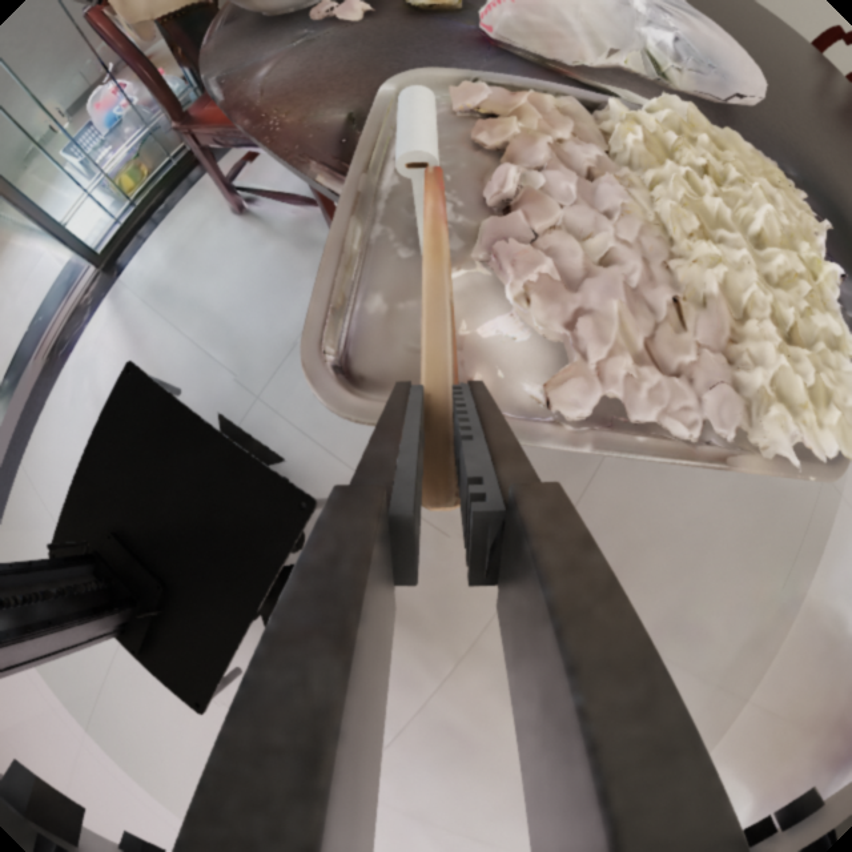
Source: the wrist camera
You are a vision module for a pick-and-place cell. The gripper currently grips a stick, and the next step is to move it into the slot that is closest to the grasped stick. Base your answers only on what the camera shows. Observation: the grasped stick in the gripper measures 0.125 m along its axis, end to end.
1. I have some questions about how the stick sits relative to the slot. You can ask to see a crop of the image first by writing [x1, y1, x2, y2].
[370, 100, 510, 240]
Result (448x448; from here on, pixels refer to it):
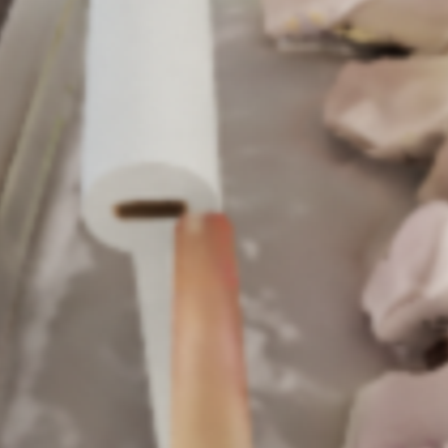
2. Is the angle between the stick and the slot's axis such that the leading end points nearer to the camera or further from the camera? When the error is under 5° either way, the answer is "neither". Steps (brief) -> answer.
Leading end at (203, 218)
30 mm back along its center line: (208, 362)
If it were straight, that would be at (210, 406)
The difference has a component of 38.4 px nearer to the camera
At about 5.67 px/mm, that's 38.4 / 5.67 = 6.8 mm
Its back end leans asin(6.8 / 30) = 13° that way, so its leading end points further from the camera
Final answer: Further
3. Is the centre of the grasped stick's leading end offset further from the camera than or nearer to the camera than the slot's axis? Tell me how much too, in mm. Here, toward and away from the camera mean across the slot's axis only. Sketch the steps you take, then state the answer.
Leading end at (203, 218), slot at (150, 210)
Gap along the axis ≈ 1.8 mm
Pushed straight in, it lands at (203, 208)
Its miss has a component of 0.6 px nearer to the camera
Scale that way ≈ 5.64 px/mm
Offset = 0.6 / 5.64 = 0.1 mm
Final answer: Nearer, 0.1 mm
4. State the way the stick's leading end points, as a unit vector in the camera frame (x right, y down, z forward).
[0.00, -0.93, 0.38]
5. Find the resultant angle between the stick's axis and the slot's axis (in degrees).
13°
